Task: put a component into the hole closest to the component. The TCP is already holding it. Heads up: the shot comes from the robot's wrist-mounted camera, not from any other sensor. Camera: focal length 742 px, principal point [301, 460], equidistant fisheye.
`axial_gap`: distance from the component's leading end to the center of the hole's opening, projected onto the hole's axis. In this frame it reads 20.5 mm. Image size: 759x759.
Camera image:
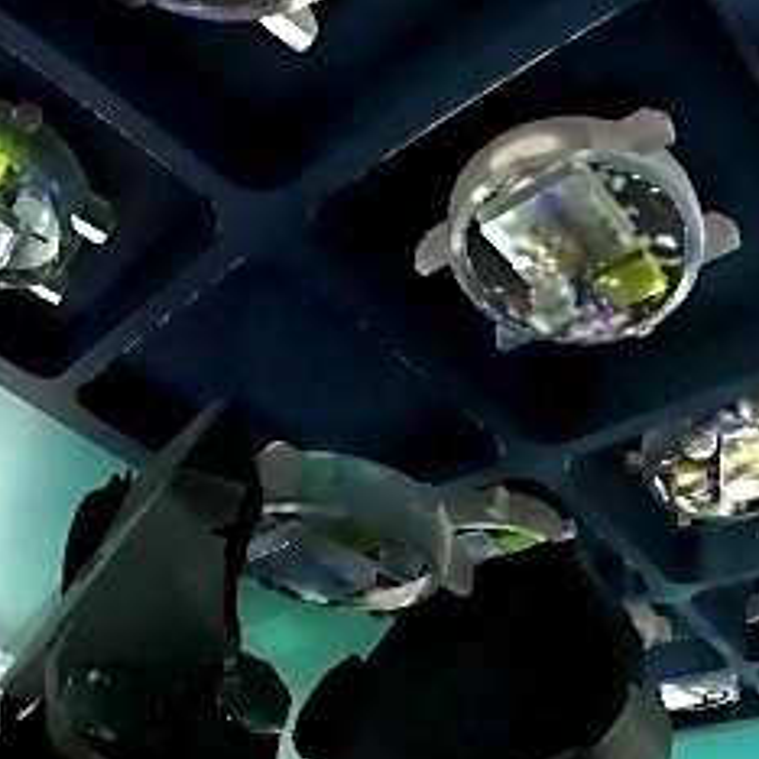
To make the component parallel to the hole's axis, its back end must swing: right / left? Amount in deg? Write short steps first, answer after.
Leading end at [338, 510]
10 mm back along its center line: [326, 566]
If it were straight, that would be at [326, 566]
The difference has a component of 0.3 px left
At about 6.49 px/mm, that's 0.3 / 6.49 = 0.0 mm
Its back end leans asin(0.0 / 10) = 0° that way
Answer: 0°
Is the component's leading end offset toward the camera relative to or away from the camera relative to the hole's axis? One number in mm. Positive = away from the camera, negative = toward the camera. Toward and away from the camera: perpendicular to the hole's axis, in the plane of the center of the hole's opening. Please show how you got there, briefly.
Leading end at [338, 510], hole at [279, 425]
Gap along the axis ≈ 20.5 mm
Pushed straight in, it lands at [358, 409]
Its miss has a component of 33.9 px toward the camera
Scale that way ≈ 3.19 px/mm
Offset = 33.9 / 3.19 = 10.6 mm
Answer: -10.6
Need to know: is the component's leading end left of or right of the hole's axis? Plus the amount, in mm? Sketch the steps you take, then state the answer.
Leading end at [338, 510], hole at [279, 425]
Gap along the axis ≈ 20.5 mm
Pushed straight in, it lands at [358, 409]
Its miss has a component of 72.5 px right
Scale that way ≈ 5.53 px/mm
Offset = 72.5 / 5.53 = 13.1 mm
Answer: right, 13.1 mm
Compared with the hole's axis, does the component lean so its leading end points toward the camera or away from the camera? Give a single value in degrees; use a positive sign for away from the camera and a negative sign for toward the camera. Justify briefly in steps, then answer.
Leading end at [338, 510]
10 mm back along its center line: [326, 566]
If it were straight, that would be at [326, 566]
The difference has a component of 0.2 px toward the camera
At about 2.68 px/mm, that's 0.2 / 2.68 = 0.1 mm
Its back end leans asin(0.1 / 10) = 1° that way, so its leading end points away from the camera
Answer: 1
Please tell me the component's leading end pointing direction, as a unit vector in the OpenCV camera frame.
[0.20, -0.82, 0.53]
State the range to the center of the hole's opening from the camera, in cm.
13.9 cm
